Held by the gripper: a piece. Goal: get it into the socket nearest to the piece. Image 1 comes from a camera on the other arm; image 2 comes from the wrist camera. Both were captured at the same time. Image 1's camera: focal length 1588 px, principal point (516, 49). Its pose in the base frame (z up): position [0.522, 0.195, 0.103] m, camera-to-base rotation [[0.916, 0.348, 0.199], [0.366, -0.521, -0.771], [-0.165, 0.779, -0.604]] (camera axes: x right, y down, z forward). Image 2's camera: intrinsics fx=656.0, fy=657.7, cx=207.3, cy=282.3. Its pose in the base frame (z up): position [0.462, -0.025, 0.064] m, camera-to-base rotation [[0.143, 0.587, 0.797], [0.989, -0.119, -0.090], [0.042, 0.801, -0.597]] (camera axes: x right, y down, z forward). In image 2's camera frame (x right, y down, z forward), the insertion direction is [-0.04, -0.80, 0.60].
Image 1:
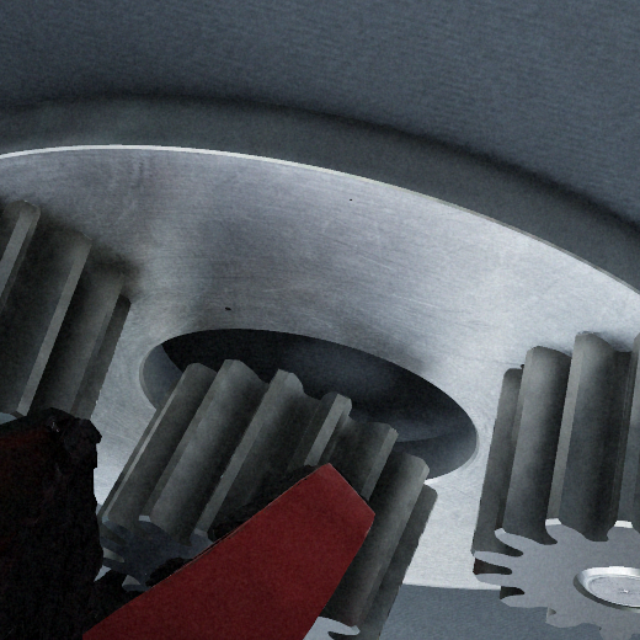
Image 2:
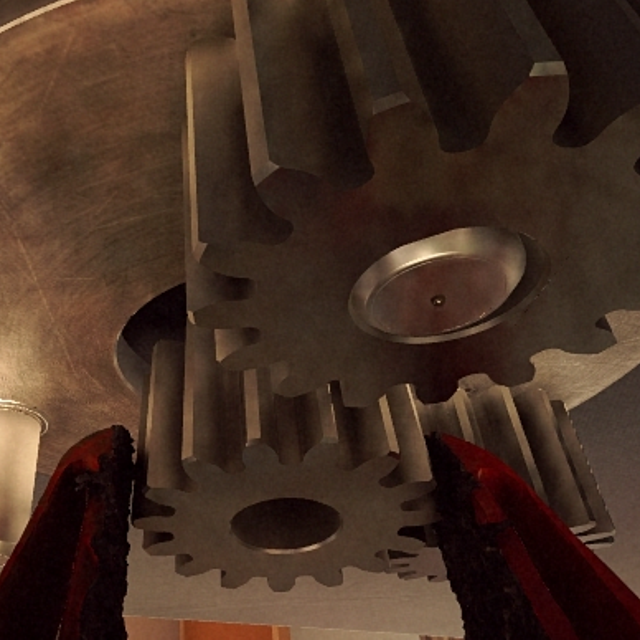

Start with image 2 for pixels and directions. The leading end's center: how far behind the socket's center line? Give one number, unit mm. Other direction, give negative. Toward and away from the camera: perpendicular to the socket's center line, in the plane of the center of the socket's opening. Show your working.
Image 2: leading end at (272, 383), socket at (266, 357)
Image 1: leading end at (304, 443), socket at (308, 414)
Let g be the gap along the axis, d the offset away from image 2's camera, and s the offset to the right in image 2
s ≈ 0.5 mm
In image 2 it looks 4.2 mm out along the axis: 0.87 g + 0.5 d = 4.2
In image 1 it looks 0.5 mm across the axis (right is positive): 0.98 d + 0.18 s = 0.5
Solving: g = 4.6 mm, d = 0.4 mm
So: 0.4

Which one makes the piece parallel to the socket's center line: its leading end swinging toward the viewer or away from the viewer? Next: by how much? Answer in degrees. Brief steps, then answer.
If it were straight, the piece would be seen about 62° from end-on
It's seen about 51° from end-on
Its rear end leans 62 - 51 = 11° toward the viewer, so its leading end points away from the viewer
So: 11 degrees toward
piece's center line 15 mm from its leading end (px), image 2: (279, 462)
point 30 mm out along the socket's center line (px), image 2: (286, 541)
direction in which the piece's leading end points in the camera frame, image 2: [0.00, -0.68, 0.74]
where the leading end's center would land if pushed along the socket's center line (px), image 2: (269, 358)
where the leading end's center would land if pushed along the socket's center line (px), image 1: (312, 414)
